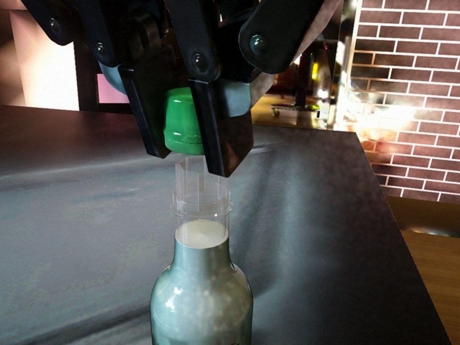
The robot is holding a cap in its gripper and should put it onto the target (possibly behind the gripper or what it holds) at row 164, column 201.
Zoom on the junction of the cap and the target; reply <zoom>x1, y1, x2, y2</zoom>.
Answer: <zoom>130, 100, 240, 210</zoom>
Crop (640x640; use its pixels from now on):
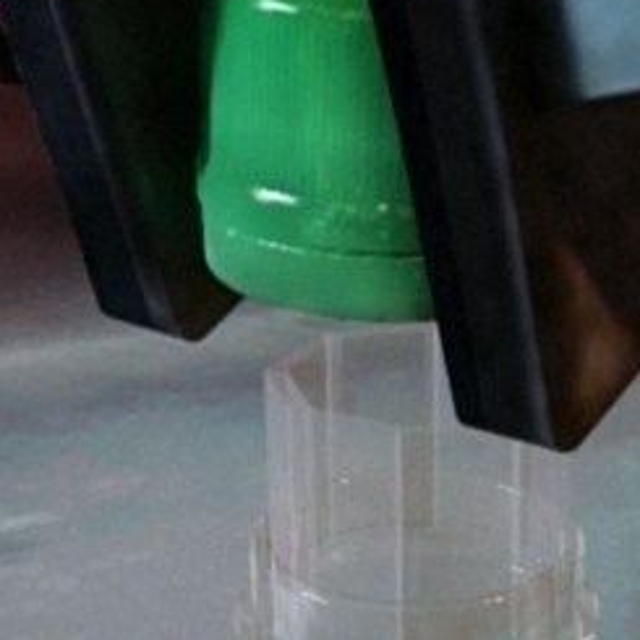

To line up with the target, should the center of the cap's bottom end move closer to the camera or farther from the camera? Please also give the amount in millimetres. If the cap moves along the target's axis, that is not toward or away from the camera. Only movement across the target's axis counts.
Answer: Farther, 1.6 mm

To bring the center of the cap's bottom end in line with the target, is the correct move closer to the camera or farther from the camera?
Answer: Farther

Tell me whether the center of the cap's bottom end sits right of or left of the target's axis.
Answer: Left

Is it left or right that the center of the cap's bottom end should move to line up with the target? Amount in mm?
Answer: Right, 1.2 mm
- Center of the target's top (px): (418, 375)
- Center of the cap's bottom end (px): (400, 259)
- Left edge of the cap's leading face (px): (206, 256)
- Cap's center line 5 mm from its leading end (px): (401, 185)
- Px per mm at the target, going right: 14.8
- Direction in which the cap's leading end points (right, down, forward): [-0.04, 0.92, 0.38]
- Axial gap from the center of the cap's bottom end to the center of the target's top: 8.8 mm
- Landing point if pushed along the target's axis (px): (401, 384)
